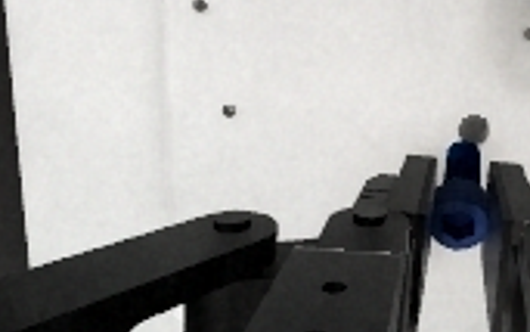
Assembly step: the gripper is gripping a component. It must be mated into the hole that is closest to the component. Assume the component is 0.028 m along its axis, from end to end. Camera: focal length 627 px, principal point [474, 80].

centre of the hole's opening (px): [474, 130]
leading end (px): [463, 153]
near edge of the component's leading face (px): [463, 138]
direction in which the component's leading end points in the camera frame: [0.02, -0.42, 0.91]
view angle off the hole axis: 19°

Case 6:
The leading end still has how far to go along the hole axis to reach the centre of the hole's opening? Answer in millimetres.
Unclear at this size: about 17 to 36 mm. A closer look would help.
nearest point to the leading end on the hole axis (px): [474, 164]
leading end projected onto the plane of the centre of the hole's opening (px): [464, 121]

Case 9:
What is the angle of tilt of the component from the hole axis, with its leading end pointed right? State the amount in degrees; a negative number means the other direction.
1

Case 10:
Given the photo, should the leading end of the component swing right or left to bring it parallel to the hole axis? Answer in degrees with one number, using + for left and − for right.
1

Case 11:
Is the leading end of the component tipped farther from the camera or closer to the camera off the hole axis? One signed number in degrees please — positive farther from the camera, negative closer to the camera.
-11

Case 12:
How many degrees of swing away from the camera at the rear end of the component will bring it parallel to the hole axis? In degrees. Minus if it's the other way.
-11

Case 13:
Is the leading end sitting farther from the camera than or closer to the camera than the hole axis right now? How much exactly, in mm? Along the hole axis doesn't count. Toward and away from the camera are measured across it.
closer, 3 mm
